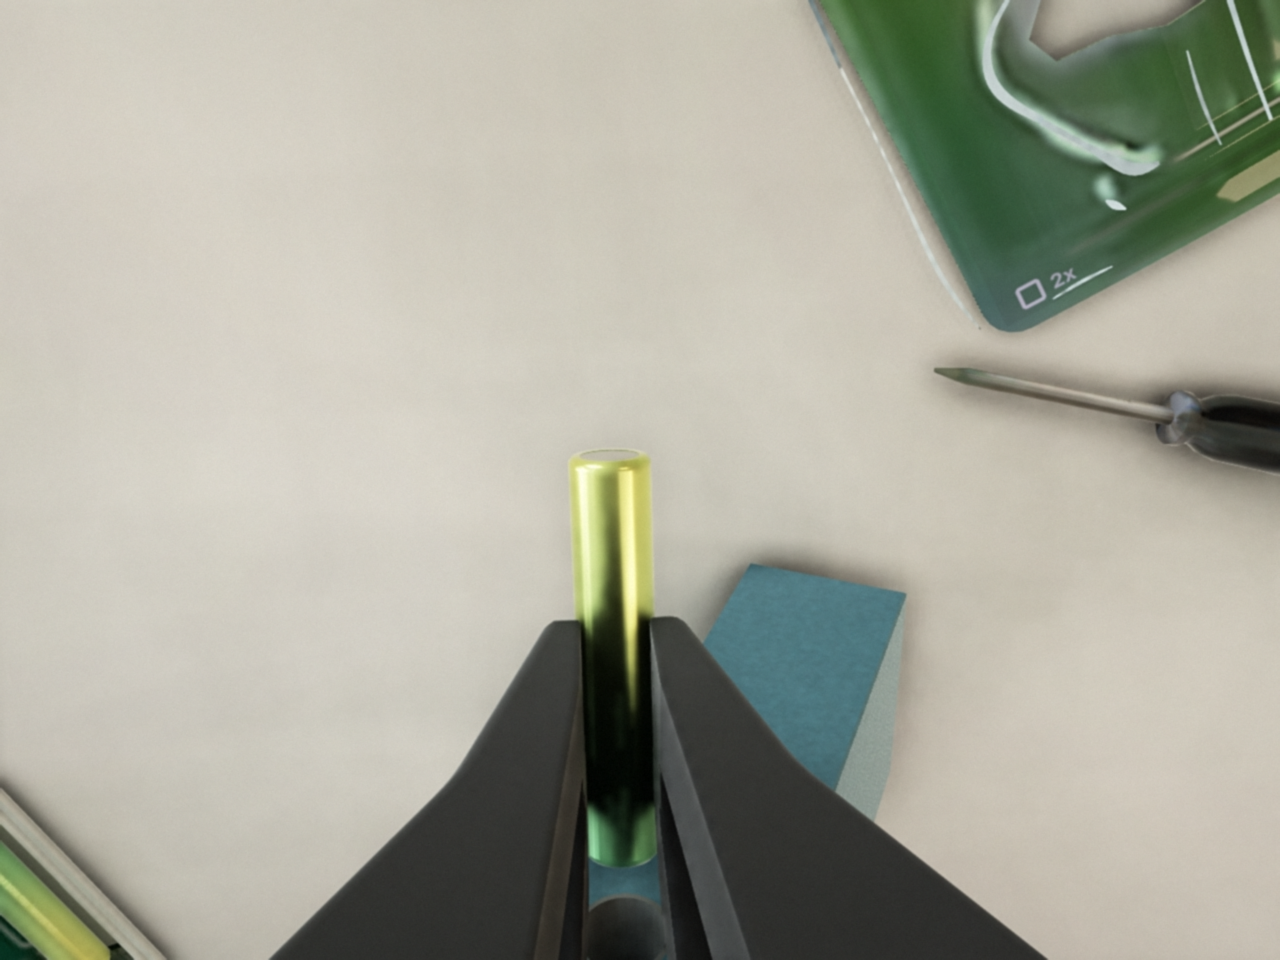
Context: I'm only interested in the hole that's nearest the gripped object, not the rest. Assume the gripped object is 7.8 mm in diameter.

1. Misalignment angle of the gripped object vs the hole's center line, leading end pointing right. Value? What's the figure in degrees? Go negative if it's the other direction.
-1
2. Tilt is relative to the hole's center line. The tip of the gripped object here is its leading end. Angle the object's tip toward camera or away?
away
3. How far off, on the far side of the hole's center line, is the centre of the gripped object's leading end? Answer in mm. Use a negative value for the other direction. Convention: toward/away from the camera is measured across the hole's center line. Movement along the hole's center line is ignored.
-0.4
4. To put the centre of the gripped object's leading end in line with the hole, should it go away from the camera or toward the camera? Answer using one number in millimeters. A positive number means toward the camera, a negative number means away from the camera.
-0.4
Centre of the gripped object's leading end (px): (622,856)
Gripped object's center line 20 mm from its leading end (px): (616,670)
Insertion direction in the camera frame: [0.03, 0.88, 0.48]
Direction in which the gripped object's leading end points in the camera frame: [0.03, 0.98, 0.21]
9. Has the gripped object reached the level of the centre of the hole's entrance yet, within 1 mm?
No
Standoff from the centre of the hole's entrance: 11.8 mm
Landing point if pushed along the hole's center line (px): (627,936)
